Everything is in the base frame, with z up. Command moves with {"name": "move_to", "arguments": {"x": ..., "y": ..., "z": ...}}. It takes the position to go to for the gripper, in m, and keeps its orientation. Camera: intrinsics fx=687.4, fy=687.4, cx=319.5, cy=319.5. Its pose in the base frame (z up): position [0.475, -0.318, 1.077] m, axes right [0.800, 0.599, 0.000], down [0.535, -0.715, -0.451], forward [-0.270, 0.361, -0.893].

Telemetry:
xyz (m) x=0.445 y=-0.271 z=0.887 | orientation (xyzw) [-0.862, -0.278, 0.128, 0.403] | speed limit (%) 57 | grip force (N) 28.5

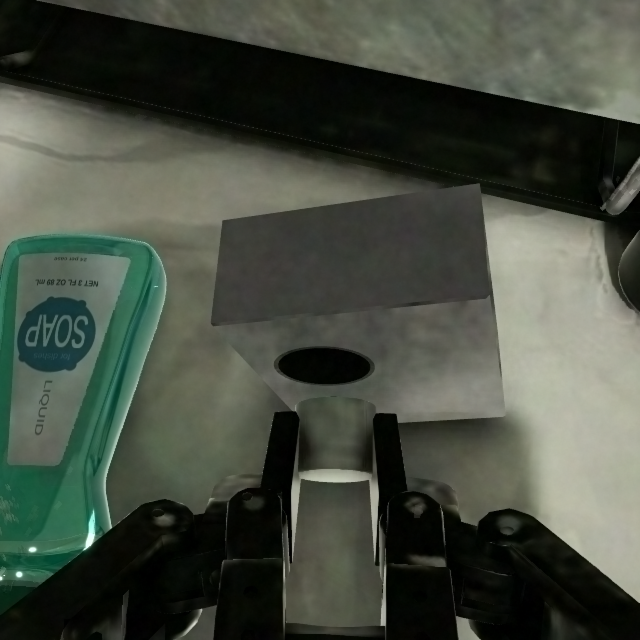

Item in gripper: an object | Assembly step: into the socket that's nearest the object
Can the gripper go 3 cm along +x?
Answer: {"name": "move_to", "arguments": {"x": 0.475, "y": -0.271, "z": 0.887}}
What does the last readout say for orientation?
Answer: [-0.862, -0.278, 0.128, 0.403]
